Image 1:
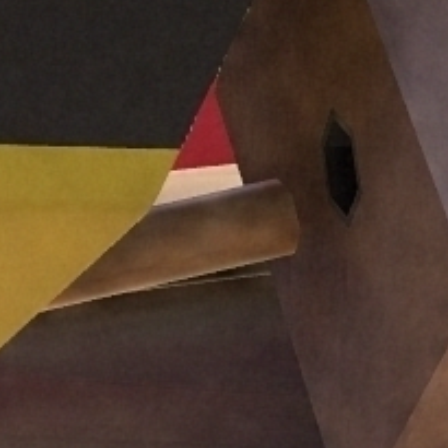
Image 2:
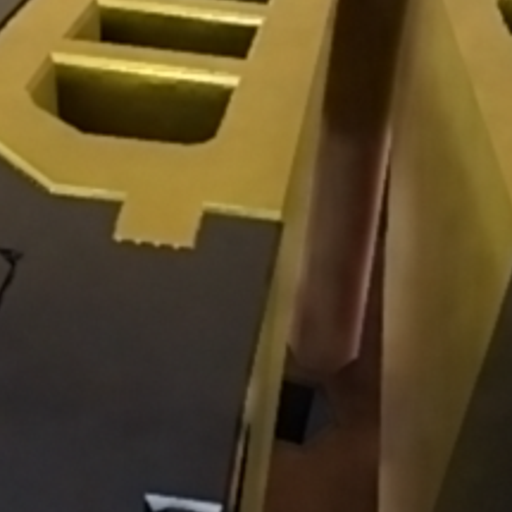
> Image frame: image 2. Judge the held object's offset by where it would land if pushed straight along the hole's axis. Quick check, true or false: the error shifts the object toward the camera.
False
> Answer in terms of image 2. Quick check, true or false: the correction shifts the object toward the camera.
True
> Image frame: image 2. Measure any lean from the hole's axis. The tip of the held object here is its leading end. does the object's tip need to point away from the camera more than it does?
yes
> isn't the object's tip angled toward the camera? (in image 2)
yes
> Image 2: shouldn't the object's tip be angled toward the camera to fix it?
no
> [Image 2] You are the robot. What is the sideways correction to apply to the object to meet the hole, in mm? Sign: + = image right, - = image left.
-2.3 mm
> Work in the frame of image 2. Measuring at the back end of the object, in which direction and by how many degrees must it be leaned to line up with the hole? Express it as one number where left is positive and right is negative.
-4°
